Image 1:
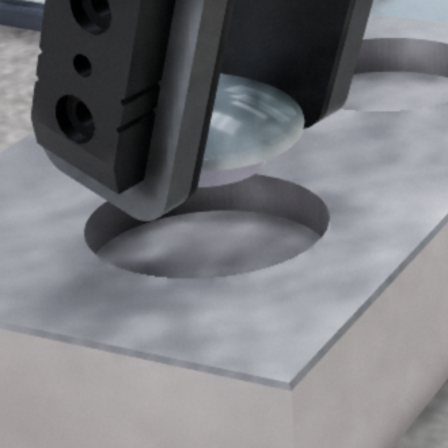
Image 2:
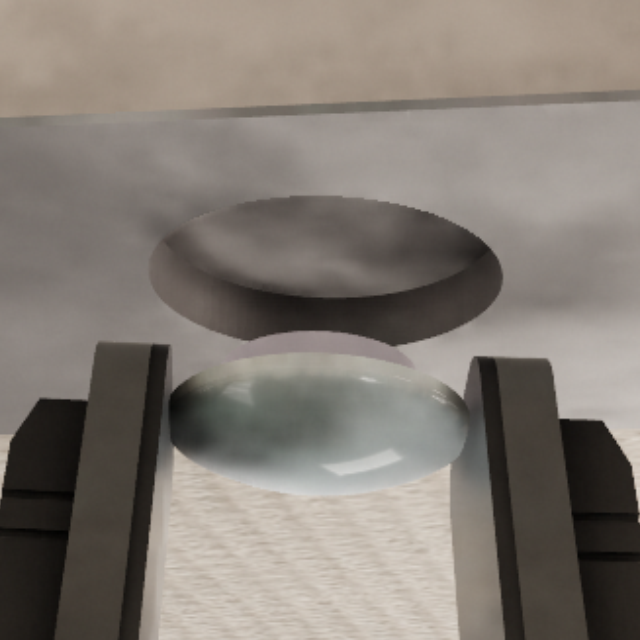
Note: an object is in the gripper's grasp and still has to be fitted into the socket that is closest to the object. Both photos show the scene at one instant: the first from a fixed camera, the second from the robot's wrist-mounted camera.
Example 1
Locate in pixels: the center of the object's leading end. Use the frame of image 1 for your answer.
(199, 157)
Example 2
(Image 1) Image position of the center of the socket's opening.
(207, 222)
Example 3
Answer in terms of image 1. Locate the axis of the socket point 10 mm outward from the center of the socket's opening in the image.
(202, 157)
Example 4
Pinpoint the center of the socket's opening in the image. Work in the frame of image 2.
(324, 281)
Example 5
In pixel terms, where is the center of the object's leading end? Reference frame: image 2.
(318, 375)
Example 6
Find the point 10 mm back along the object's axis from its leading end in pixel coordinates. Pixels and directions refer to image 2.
(315, 470)
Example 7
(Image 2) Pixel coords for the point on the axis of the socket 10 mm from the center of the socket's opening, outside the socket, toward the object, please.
(321, 374)
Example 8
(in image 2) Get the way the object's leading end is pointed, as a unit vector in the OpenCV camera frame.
[0.05, -0.91, 0.41]
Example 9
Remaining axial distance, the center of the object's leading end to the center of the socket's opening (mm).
9.8 mm
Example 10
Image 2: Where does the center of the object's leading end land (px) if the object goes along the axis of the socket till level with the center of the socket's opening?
(321, 284)
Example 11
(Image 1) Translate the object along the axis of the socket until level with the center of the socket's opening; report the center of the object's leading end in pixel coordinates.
(203, 220)
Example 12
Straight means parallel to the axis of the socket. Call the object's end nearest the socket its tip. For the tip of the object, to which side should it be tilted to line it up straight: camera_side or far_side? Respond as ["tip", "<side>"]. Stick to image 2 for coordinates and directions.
["tip", "camera_side"]
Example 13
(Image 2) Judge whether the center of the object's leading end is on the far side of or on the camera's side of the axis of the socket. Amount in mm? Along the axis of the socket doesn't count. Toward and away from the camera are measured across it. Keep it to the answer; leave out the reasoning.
far side, 0.8 mm
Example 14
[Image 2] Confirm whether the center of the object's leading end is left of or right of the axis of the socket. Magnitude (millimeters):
left, 0.3 mm
